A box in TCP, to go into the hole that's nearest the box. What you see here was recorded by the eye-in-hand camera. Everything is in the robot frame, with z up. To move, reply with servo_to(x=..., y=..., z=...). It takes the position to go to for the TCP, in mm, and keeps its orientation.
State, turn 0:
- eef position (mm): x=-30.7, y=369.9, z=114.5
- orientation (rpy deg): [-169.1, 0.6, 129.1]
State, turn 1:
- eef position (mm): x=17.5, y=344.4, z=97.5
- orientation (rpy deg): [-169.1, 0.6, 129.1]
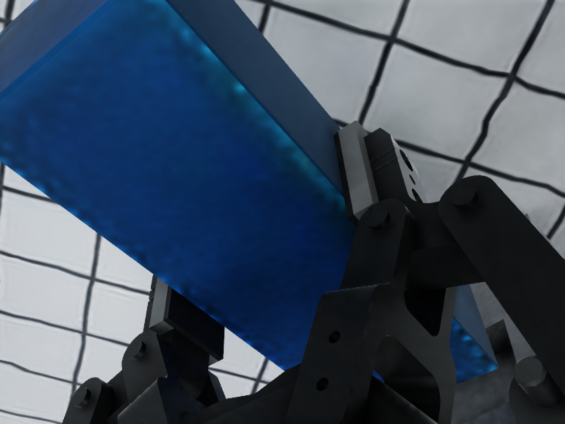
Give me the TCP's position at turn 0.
x=-30.7, y=369.9, z=114.5
